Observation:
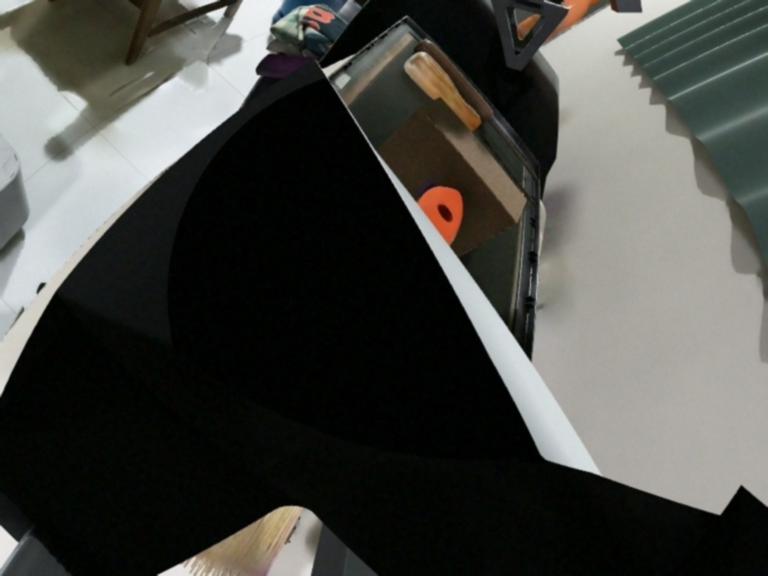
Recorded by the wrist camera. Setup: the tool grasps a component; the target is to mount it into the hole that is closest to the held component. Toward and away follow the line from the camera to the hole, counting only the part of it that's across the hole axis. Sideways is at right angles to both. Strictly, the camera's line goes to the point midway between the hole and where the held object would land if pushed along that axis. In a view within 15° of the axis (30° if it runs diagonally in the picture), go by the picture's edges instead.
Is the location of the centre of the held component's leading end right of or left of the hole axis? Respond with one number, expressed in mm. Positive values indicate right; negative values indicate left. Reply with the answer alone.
3.1
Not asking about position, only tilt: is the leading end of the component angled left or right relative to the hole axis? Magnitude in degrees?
1.1° right
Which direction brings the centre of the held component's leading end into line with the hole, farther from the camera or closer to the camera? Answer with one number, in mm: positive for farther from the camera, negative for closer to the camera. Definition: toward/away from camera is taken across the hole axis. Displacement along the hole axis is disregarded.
15.3
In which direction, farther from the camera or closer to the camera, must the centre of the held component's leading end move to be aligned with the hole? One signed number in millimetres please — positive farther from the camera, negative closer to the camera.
15.3
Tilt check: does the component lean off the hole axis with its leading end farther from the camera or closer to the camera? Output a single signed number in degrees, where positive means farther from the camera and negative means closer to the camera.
-0.9
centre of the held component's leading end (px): (455, 196)
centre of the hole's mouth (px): (439, 205)
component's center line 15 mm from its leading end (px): (443, 209)
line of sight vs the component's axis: 32.2°
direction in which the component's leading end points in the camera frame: [0.49, -0.58, 0.65]
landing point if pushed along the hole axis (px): (459, 190)
